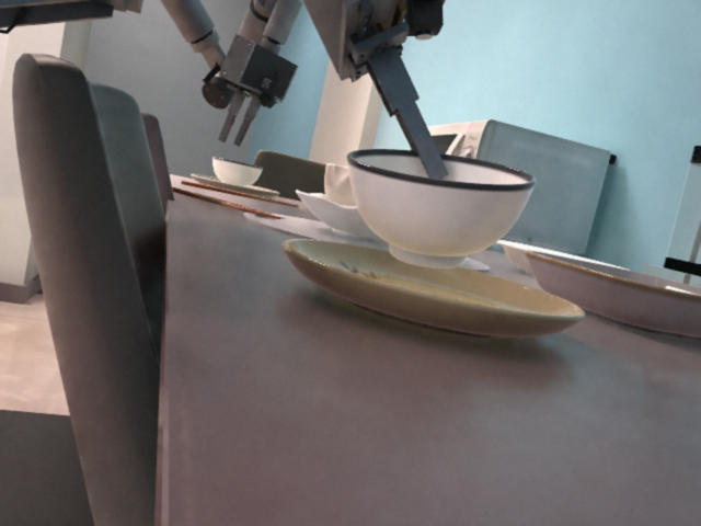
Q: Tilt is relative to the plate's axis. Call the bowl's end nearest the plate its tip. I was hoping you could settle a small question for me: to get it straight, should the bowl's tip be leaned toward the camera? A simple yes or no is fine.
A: Yes
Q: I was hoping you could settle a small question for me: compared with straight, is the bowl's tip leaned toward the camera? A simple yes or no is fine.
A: No
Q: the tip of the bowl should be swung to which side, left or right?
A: left
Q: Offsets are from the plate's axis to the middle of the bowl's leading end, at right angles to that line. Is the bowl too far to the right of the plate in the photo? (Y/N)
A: N
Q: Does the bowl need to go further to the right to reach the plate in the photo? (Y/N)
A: Y
